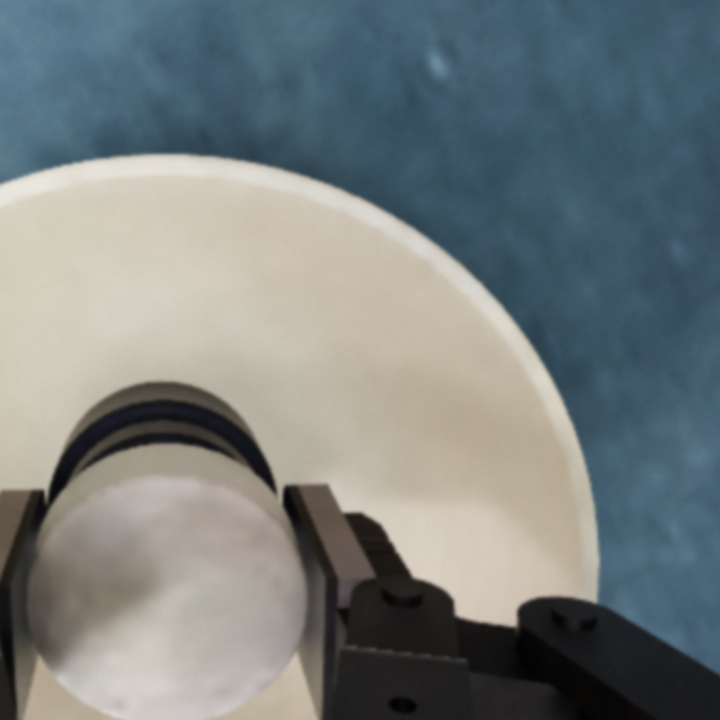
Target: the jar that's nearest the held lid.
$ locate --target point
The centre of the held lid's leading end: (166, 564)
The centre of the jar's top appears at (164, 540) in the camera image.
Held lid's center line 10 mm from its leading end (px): (167, 598)
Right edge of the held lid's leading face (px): (297, 557)
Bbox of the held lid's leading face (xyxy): [35, 442, 296, 676]
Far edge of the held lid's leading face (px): (172, 676)
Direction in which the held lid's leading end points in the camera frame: [-0.03, -0.29, 0.96]
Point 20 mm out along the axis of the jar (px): (166, 592)
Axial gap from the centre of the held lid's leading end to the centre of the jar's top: 5.6 mm
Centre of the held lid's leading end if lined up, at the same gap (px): (164, 554)
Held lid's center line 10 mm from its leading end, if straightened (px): (167, 590)
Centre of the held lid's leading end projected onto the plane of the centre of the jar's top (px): (165, 550)

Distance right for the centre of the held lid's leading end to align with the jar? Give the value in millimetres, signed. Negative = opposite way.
-0.2

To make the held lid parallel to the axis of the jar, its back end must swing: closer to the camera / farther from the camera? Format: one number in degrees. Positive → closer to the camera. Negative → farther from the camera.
7

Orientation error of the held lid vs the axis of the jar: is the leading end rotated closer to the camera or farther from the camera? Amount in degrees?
Closer, 7°

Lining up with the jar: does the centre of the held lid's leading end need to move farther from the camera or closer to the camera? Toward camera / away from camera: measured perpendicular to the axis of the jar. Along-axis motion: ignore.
Closer

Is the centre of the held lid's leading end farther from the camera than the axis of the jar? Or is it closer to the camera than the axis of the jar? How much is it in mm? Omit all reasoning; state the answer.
Farther, 1.6 mm
